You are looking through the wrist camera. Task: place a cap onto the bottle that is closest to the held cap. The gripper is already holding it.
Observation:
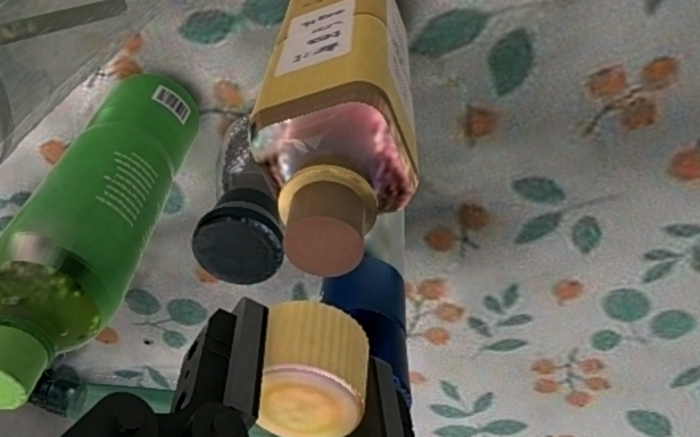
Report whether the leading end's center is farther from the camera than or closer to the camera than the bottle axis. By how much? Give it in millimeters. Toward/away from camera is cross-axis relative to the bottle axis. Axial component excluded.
3 mm closer
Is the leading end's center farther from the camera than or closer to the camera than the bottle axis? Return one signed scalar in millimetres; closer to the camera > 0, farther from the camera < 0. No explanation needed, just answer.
3
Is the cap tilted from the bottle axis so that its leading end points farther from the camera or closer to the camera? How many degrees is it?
0 deg
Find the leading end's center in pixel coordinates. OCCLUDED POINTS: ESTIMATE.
(310, 340)
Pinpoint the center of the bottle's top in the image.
(323, 247)
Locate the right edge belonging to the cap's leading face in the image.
(368, 350)
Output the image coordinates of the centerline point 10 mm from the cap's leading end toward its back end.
(305, 373)
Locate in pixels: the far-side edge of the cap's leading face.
(305, 376)
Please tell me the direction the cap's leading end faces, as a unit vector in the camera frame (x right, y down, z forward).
[0.16, -0.53, 0.83]
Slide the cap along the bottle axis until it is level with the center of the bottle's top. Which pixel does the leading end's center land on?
(322, 239)
